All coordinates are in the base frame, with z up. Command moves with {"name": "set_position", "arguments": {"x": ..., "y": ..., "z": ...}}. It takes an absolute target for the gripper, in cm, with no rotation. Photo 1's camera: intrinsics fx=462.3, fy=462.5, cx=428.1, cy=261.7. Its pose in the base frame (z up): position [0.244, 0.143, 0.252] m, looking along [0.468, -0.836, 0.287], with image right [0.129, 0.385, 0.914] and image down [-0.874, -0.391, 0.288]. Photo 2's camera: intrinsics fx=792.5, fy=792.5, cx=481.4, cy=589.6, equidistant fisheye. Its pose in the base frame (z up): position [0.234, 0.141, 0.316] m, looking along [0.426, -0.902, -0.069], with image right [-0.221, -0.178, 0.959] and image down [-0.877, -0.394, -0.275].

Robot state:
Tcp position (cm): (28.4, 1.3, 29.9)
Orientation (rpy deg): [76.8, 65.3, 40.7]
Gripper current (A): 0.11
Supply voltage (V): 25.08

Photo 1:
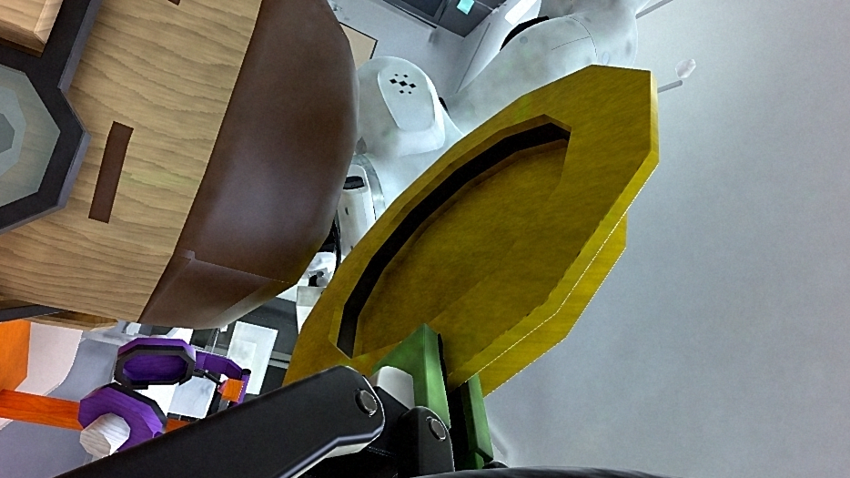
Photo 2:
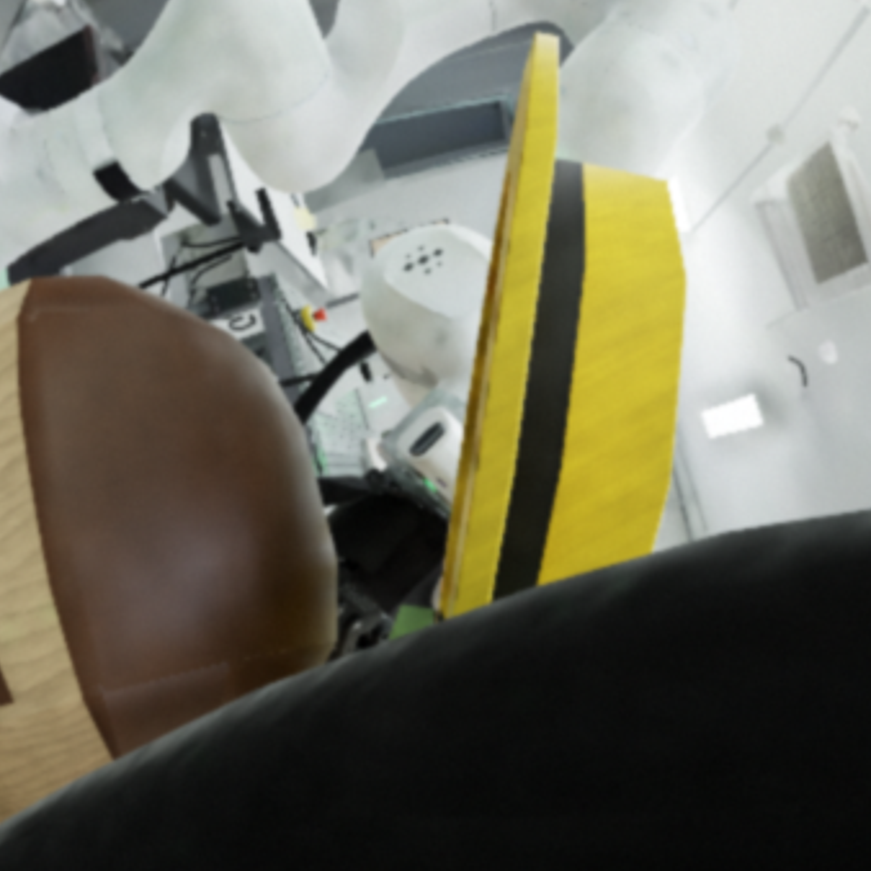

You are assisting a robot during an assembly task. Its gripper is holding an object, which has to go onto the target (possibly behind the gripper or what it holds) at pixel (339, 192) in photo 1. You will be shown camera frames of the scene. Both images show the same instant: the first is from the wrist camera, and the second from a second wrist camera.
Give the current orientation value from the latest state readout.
[76.8, 65.3, 40.7]
